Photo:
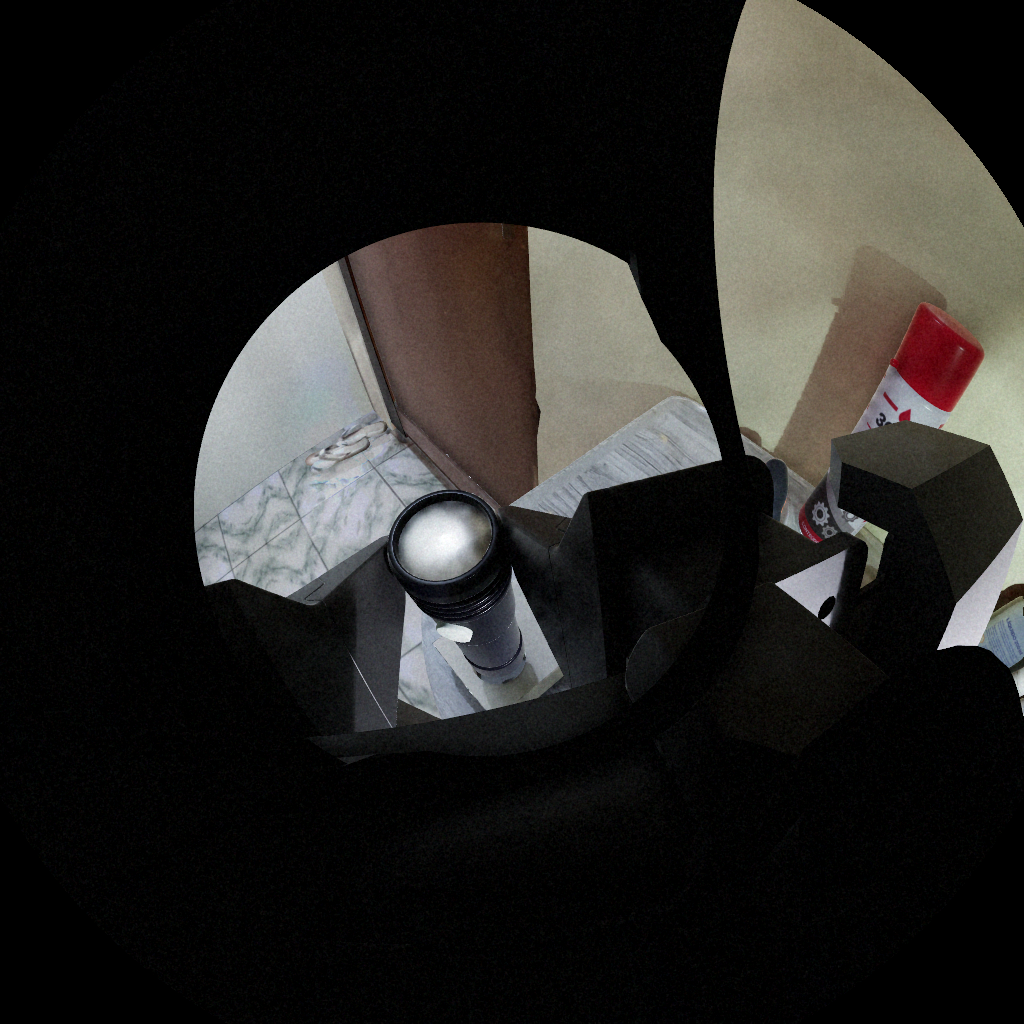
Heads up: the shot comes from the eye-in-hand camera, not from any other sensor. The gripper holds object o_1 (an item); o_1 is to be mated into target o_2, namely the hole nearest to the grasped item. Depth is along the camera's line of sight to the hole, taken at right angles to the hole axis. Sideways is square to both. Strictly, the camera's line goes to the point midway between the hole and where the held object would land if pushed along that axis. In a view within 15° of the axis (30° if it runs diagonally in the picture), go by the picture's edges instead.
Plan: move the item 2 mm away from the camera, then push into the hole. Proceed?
Yes. It's already straight, so go ahead.
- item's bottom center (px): (495,650)
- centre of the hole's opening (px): (497,657)
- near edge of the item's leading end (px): (507,675)
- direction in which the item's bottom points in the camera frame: [0.09, 0.58, 0.81]
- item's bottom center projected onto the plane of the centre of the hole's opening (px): (500,660)
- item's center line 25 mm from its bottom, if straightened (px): (488,634)
